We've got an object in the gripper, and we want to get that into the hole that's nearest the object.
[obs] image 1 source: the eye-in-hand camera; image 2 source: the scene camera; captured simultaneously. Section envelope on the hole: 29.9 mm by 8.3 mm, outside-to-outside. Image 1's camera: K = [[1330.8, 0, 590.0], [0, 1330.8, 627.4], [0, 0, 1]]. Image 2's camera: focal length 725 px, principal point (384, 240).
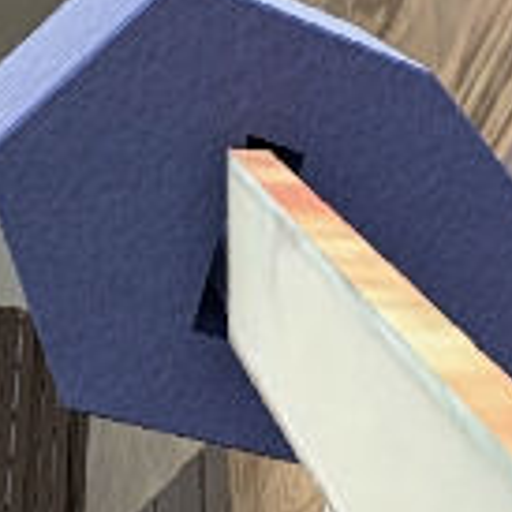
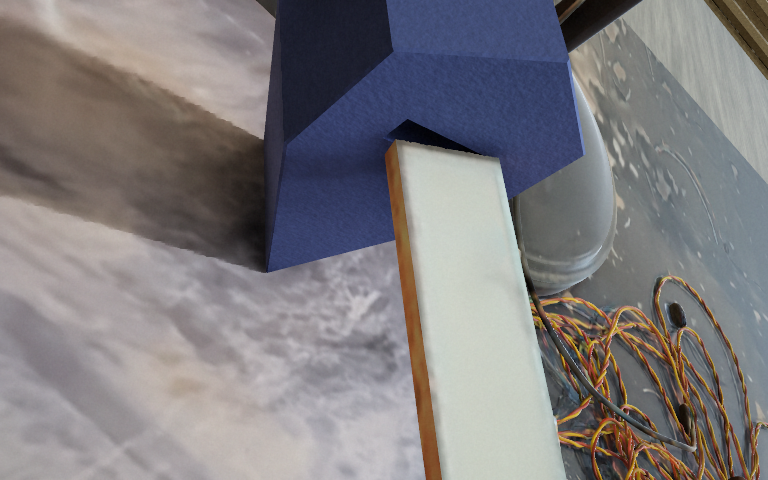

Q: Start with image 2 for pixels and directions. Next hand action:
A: Turn the object 16° clockwise, as seen from its rear end. Then push it straight in.
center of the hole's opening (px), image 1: (247, 243)
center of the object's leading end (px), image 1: (247, 248)
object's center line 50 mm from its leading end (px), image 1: (331, 355)
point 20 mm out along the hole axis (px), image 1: (273, 283)
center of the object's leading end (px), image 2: (442, 155)
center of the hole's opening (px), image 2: (442, 150)
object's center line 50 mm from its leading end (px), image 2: (477, 360)
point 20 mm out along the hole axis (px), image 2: (453, 223)
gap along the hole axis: 1.6 mm
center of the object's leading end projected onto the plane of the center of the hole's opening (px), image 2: (441, 149)
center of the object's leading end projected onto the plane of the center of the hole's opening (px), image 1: (245, 244)
